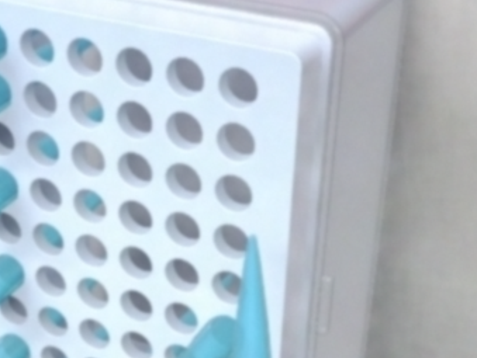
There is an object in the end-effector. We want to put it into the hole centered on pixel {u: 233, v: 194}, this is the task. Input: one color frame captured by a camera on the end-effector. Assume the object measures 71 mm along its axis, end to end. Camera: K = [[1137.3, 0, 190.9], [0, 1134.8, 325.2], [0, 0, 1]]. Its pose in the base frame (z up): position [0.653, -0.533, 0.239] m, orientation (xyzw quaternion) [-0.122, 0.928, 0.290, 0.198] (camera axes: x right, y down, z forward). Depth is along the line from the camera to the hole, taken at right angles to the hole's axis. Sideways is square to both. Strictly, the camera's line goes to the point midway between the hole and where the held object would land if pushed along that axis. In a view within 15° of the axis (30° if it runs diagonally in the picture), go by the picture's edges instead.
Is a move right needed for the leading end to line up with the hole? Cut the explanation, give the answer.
No
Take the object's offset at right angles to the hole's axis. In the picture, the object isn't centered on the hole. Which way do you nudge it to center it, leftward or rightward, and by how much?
Leftward, 8 mm
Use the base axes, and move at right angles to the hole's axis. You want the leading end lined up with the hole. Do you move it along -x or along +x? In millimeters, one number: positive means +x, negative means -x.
8
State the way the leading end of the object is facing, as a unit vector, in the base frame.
[0.40, -0.03, -0.92]
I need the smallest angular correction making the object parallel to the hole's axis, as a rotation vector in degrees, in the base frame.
[2, 24, 0]
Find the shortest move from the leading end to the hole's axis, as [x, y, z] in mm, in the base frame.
[8.4, -1.8, 0.0]
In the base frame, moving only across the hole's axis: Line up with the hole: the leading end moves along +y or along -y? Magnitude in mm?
-y, 2 mm
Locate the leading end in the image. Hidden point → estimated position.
(252, 237)
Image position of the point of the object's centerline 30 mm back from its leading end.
(251, 339)
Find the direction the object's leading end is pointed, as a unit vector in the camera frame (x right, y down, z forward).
[0.05, -0.61, 0.79]
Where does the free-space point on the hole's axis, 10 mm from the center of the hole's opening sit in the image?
(210, 216)
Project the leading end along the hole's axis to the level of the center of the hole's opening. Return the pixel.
(272, 216)
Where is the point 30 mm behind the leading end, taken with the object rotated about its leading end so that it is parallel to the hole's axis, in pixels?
(178, 317)
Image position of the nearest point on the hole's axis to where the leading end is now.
(212, 214)
